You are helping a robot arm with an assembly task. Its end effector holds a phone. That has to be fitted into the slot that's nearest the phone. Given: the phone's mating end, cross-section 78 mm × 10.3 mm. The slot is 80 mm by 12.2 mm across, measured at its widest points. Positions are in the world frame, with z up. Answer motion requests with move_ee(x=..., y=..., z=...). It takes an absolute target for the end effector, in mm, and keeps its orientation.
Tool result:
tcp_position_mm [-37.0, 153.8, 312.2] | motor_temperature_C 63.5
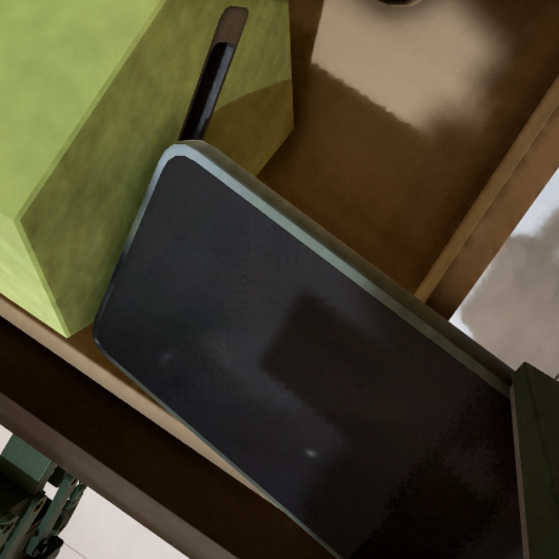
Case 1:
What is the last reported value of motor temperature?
63.5 C
